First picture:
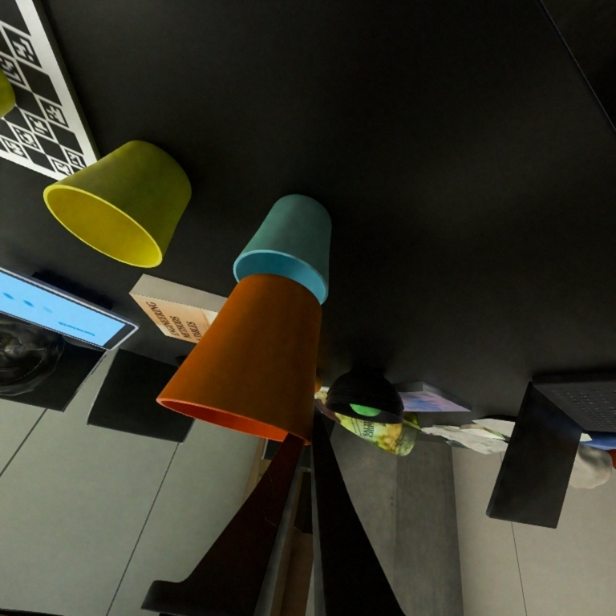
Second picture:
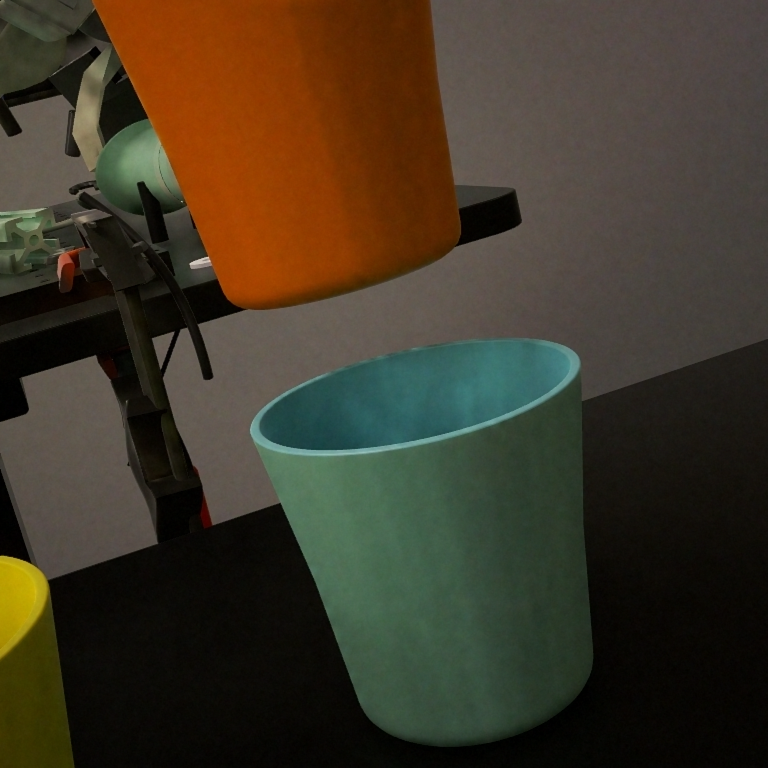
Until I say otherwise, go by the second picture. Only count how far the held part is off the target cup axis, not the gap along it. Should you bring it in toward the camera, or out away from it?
In toward the camera

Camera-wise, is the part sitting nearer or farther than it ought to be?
farther

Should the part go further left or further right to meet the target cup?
right

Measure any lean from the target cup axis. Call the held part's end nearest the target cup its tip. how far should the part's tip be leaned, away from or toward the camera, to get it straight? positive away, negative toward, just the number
+2°

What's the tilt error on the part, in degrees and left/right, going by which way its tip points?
3° right
